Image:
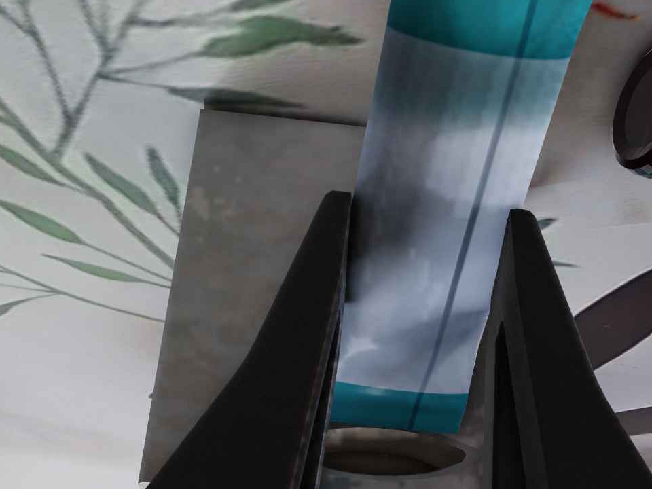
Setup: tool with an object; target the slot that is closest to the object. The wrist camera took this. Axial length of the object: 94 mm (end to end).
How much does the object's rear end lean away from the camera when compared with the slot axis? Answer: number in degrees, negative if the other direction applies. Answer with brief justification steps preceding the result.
Leading end at [383, 425]
50 mm back along its center line: [445, 180]
If it were straight, that would be at [429, 280]
The difference has a component of 114.7 px away from the camera
At about 6.42 px/mm, that's 114.7 / 6.42 = 17.9 mm
Its rear end leans asin(17.9 / 50) = 21° that way, so its leading end points toward the camera
So: +21
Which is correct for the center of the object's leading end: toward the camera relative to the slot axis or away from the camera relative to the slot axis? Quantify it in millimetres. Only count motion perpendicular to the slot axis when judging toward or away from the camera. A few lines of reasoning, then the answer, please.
Leading end at [383, 425], slot at [377, 451]
Gap along the axis ≈ 1.9 mm
Pushed straight in, it lands at [382, 429]
Its miss has a component of 22.5 px away from the camera
Scale that way ≈ 5.53 px/mm
Offset = 22.5 / 5.53 = 4.1 mm
So: 4.1 mm away
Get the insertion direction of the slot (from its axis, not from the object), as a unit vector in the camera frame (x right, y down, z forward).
[-0.16, 0.47, 0.87]
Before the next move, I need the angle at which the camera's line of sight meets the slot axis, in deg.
20
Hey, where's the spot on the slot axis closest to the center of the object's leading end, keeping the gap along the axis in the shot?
[378, 447]
